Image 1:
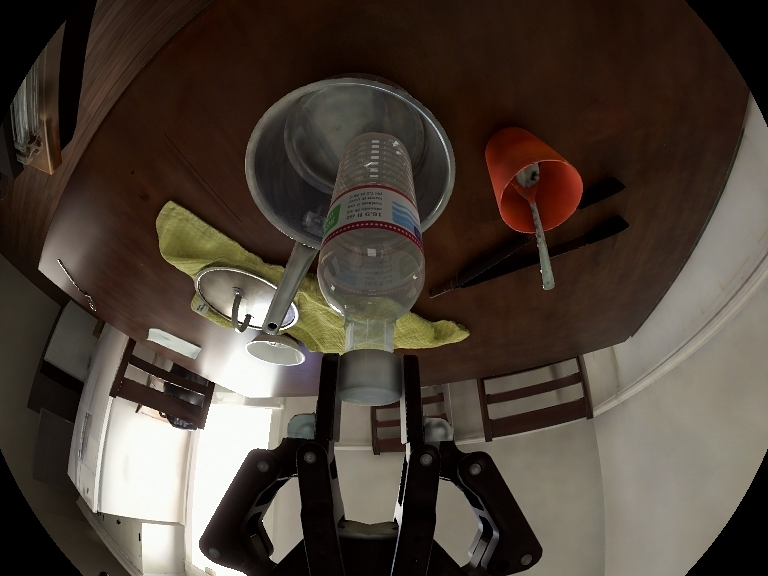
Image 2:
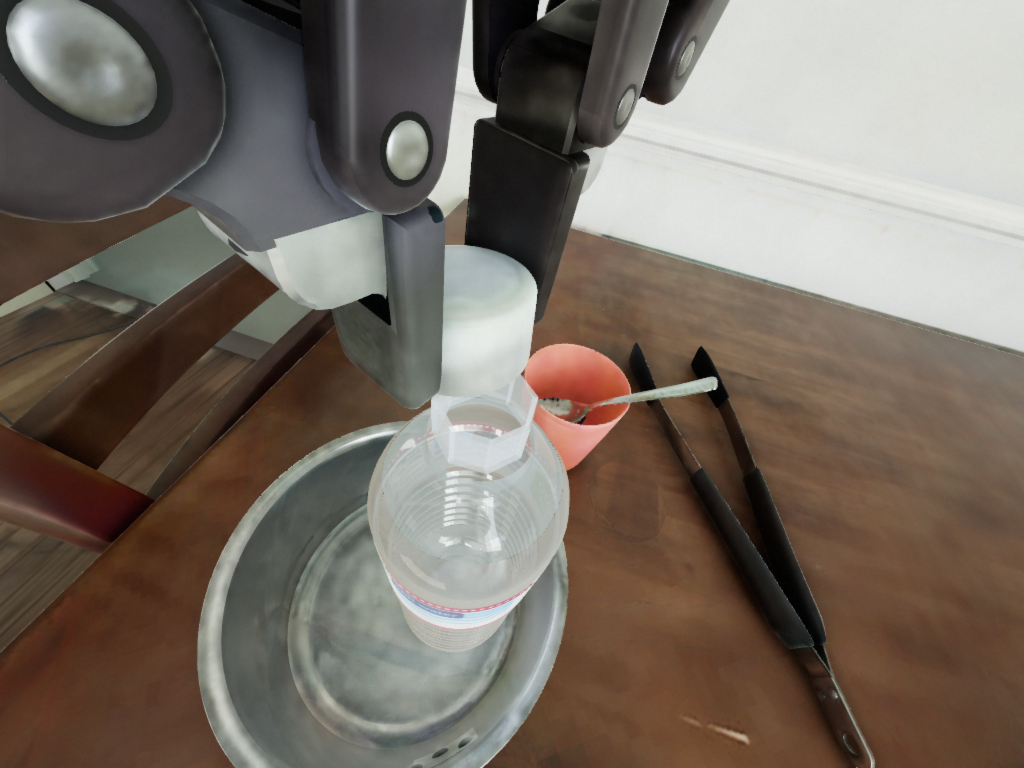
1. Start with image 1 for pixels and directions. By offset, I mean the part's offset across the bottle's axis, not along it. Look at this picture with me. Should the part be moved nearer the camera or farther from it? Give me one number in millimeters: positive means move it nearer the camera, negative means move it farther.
-9.0 mm
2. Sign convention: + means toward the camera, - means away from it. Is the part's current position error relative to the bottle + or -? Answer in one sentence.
The error is +.
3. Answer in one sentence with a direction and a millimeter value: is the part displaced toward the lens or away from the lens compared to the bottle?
It is displaced 9.0 mm toward the lens.
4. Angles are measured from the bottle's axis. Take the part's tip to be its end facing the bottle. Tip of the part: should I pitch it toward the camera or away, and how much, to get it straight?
Toward, 4.7°
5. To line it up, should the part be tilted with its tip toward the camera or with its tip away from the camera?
Tilt it 4.7° with its tip toward the camera.
